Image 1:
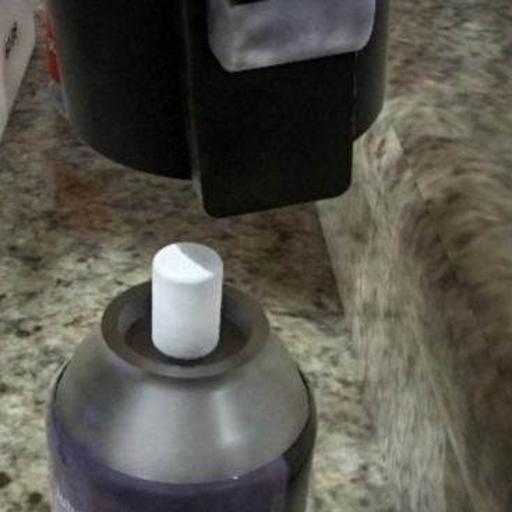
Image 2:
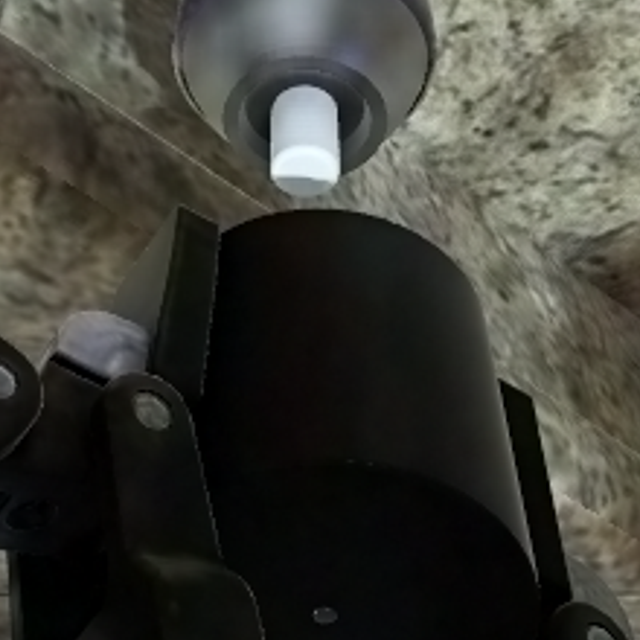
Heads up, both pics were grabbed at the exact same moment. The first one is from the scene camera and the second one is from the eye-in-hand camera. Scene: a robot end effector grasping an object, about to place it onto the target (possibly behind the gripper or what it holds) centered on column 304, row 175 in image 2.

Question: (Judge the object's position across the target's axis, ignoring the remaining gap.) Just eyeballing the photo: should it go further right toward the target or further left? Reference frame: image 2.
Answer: It should go further left.
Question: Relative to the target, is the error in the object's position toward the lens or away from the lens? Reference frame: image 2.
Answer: Away from the lens
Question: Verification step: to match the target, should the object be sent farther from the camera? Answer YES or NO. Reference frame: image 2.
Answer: NO
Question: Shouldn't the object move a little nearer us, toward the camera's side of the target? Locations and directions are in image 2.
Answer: Yes
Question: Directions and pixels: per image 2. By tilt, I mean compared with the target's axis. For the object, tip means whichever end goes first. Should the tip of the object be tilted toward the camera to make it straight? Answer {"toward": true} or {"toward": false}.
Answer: {"toward": true}
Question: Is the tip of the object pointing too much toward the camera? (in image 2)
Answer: No
